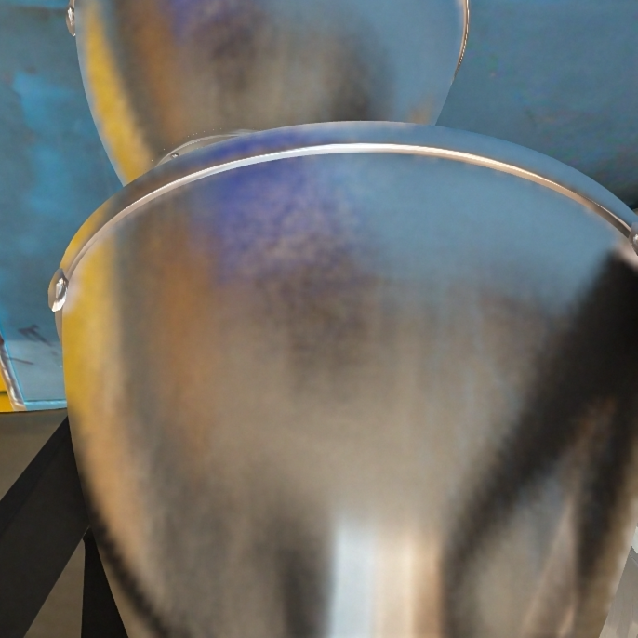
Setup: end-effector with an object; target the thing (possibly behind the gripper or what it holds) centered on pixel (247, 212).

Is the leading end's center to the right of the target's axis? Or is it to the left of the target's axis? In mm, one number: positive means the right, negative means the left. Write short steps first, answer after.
Leading end at (354, 339), target at (247, 212)
Gap along the axis ≈ 27.0 mm
Pushed straight on, it lands at (356, 179)
Its miss has a component of 106.3 px to the right
Scale that way ≈ 6.91 px/mm
Offset = 106.3 / 6.91 = 15.4 mm
So: 15.4

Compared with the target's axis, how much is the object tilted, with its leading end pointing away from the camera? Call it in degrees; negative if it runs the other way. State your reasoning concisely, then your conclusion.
If it were straight, the object would be seen about 56° from end-on
It's seen about 57° from end-on
Its back end leans 57 - 56 = 1° further from the camera, so its leading end points nearer to the camera
So: -1

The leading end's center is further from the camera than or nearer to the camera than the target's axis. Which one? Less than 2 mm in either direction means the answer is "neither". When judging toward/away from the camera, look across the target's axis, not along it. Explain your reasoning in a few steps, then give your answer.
Leading end at (354, 339), target at (247, 212)
Gap along the axis ≈ 27.0 mm
Pushed straight on, it lands at (356, 179)
Its miss has a component of 40.6 px nearer to the camera
Scale that way ≈ 4.74 px/mm
Offset = 40.6 / 4.74 = 8.6 mm
So: nearer

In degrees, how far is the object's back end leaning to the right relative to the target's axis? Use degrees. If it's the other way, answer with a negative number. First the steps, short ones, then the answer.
Leading end at (354, 339)
30 mm back along its center line: (355, 591)
If it were straight, that would be at (350, 590)
The difference has a component of 4.9 px to the right
At about 10.02 px/mm, that's 4.9 / 10.02 = 0.5 mm
Its back end leans asin(0.5 / 30) = 1° that way, so its leading end points to the left
So: 1

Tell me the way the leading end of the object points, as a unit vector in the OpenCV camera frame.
[0.05, -0.80, 0.60]

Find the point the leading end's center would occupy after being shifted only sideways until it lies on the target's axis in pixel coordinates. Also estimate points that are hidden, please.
(229, 368)

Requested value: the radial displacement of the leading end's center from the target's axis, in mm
17.6
